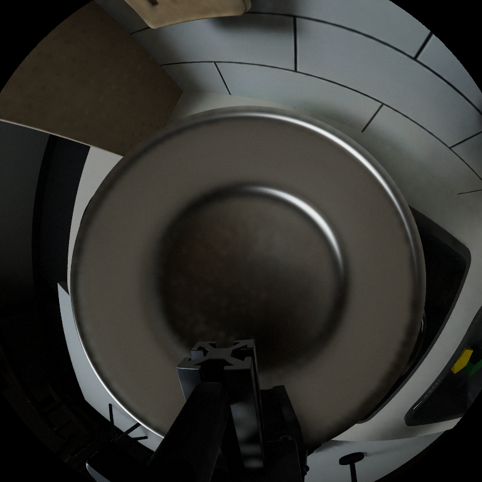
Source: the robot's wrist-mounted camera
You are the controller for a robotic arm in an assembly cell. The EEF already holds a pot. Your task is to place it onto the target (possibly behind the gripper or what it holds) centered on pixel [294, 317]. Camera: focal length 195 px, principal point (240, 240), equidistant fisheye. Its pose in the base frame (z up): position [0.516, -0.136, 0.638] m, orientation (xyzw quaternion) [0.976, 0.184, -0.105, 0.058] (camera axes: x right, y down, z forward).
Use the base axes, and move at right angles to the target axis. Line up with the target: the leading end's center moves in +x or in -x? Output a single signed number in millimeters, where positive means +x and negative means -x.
36.9
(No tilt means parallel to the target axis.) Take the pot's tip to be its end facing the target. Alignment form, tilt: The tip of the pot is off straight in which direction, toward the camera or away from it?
The tip is off straight by 17° away from the camera.
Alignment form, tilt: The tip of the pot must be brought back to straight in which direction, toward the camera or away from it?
The tip must be brought back 17° toward the camera.
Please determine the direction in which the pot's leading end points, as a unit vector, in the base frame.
[-0.01, -0.30, -0.95]
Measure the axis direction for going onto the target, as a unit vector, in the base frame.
[0.00, 0.00, -1.00]
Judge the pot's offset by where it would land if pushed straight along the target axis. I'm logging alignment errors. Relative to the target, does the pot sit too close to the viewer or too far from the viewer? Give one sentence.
It sits too close to the viewer.
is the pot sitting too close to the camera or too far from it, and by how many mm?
too close to the camera, 25.4 mm
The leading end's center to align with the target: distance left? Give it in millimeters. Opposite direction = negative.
-31.9
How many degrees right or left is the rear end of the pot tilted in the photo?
4° right.
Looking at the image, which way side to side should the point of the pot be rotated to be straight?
Right
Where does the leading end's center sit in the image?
(244, 283)
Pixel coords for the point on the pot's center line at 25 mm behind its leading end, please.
(238, 284)
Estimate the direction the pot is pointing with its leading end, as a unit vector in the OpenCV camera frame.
[0.11, 0.20, 0.97]
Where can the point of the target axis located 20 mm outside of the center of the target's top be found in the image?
(295, 332)
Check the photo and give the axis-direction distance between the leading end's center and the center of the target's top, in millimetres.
24.3
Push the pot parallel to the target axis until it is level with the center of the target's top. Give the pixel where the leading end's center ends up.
(252, 272)
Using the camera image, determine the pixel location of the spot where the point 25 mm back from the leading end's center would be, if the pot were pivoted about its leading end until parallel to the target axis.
(231, 301)
